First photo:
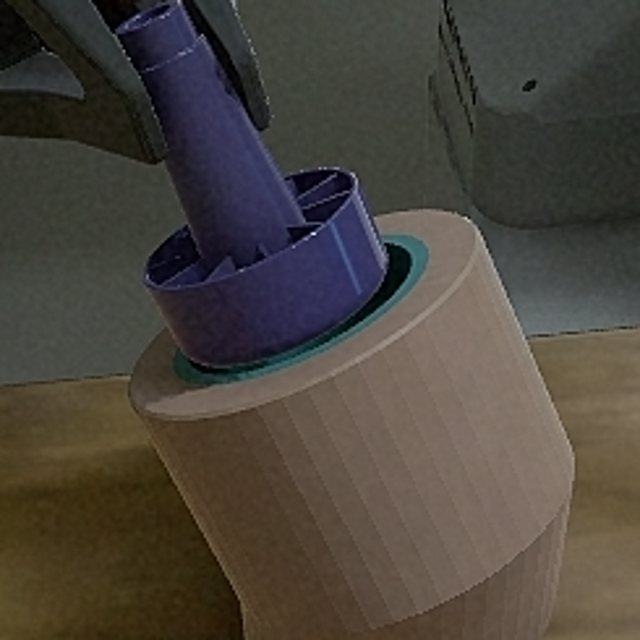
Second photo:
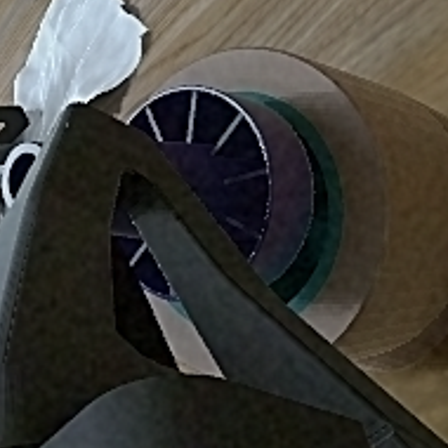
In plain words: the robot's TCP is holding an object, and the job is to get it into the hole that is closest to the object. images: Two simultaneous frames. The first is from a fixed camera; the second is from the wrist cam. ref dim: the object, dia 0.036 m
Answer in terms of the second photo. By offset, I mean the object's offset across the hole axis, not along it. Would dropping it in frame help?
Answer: Yes

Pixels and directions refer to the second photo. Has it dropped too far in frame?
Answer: No

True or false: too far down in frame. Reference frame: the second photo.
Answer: False
